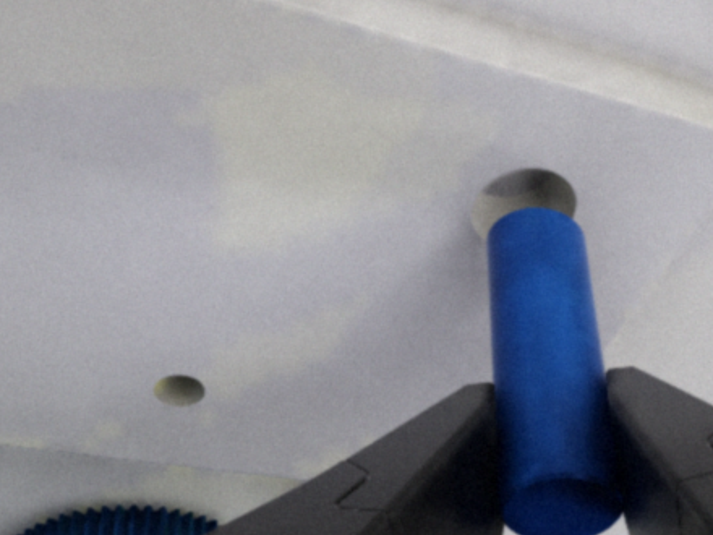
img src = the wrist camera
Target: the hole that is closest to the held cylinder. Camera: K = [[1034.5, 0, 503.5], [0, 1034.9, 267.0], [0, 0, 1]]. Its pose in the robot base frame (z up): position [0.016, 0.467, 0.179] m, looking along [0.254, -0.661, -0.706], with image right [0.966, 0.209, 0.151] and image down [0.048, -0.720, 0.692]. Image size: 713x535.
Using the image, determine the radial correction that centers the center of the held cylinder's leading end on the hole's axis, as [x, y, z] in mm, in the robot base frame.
[0.2, -1.9, 0.0]
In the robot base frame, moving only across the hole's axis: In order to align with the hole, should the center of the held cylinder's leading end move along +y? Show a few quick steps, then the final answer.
Move right ≈ -0.6 mm, along [0.92, 0.40, 0.00]
Move to the far side ≈ 1.8 mm, along [0.40, -0.92, 0.00]
y: -0.6 × 0.4 + 1.8 × -0.92 = -1.9 mm
Answer: no
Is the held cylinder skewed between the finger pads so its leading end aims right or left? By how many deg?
left, 1 degree
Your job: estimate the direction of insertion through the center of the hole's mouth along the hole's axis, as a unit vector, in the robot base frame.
[0.00, 0.00, -1.00]
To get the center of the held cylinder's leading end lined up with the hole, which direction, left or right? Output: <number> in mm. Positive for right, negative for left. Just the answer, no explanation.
-0.6
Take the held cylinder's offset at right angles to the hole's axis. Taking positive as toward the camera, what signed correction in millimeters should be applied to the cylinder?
-1.8 mm
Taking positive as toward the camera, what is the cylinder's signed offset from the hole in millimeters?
+1.8 mm
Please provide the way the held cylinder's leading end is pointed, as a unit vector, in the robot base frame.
[0.11, 0.03, -0.99]
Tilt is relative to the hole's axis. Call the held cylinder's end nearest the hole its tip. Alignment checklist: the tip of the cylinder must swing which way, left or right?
left
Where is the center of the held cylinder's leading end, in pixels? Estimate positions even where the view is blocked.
(535, 241)
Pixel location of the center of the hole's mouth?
(524, 210)
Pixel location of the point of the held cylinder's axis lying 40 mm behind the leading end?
(555, 451)
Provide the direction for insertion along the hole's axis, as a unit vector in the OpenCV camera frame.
[-0.15, -0.69, 0.71]
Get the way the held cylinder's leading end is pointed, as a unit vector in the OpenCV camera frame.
[-0.04, -0.70, 0.71]
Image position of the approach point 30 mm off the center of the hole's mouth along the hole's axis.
(558, 345)
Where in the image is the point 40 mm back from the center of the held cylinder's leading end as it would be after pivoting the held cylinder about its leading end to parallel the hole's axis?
(588, 448)
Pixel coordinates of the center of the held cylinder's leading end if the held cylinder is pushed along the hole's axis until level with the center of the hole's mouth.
(525, 201)
